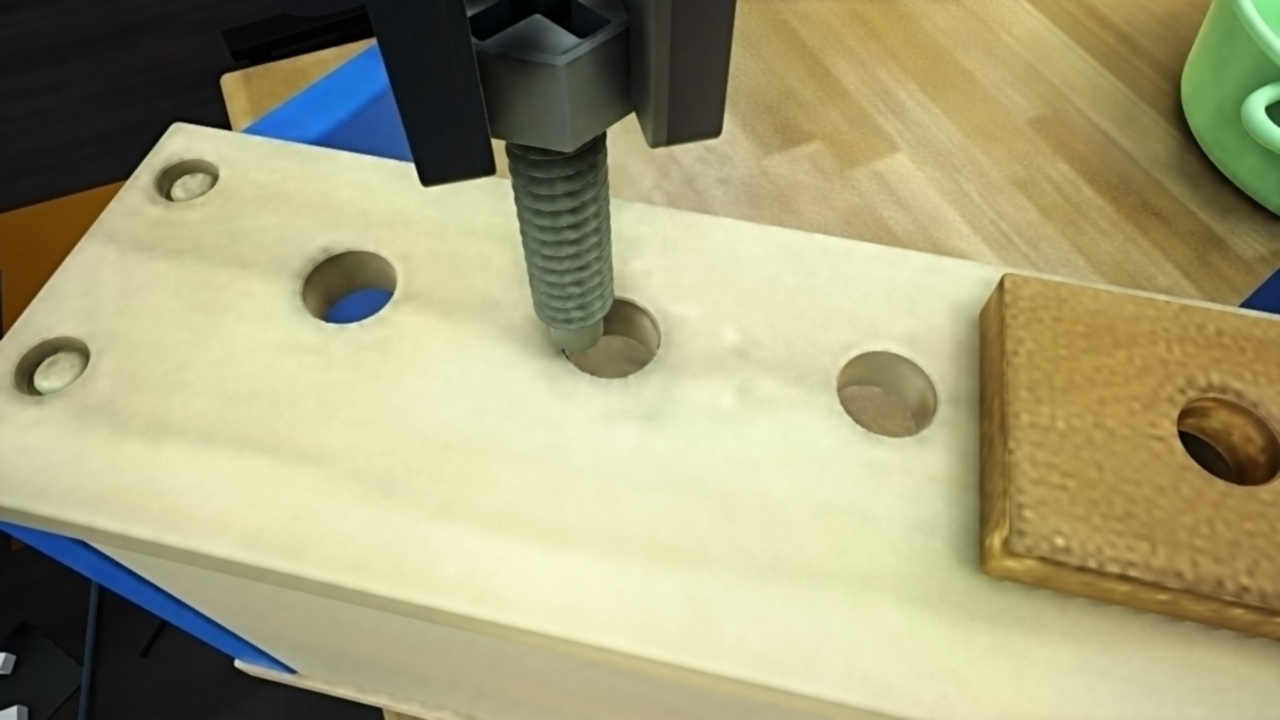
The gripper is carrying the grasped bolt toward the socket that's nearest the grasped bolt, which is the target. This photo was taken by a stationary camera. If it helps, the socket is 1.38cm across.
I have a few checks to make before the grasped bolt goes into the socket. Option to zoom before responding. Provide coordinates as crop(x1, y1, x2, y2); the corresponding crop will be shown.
crop(340, 120, 700, 480)
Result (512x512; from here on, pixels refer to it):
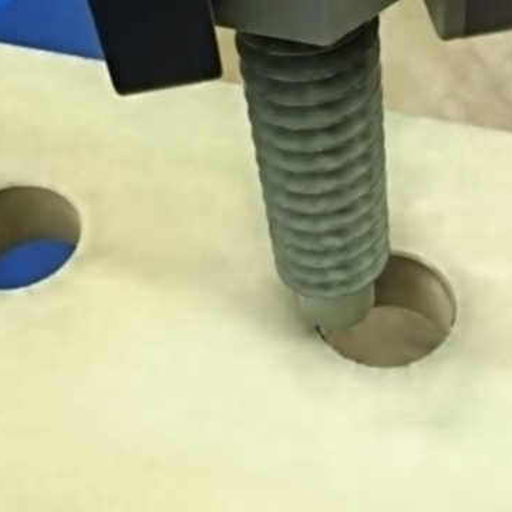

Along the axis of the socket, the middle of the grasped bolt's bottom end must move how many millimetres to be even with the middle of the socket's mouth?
1.8 mm

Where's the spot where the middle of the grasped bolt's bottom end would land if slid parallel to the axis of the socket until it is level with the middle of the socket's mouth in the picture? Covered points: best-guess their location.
[338, 313]

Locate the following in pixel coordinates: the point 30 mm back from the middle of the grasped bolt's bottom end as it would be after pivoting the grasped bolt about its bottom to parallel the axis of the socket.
[318, 86]

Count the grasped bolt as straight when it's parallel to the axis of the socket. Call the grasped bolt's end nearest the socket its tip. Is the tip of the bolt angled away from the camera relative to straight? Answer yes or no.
no

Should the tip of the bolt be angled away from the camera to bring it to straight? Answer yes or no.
yes

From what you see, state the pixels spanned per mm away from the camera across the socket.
8.1

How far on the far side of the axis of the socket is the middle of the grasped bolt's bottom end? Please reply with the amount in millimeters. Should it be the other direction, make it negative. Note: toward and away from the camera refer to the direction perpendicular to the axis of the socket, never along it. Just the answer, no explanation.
-0.5

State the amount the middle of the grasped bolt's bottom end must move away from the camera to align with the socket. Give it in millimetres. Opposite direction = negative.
0.5

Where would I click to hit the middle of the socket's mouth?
[384, 306]

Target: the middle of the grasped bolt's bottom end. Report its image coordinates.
[337, 303]

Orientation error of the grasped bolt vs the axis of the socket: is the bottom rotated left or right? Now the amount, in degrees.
Right, 0.9°

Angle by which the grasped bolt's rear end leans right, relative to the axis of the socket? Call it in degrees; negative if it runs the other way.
-0.9

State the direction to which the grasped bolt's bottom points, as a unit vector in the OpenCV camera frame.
[0.00, 0.57, 0.82]
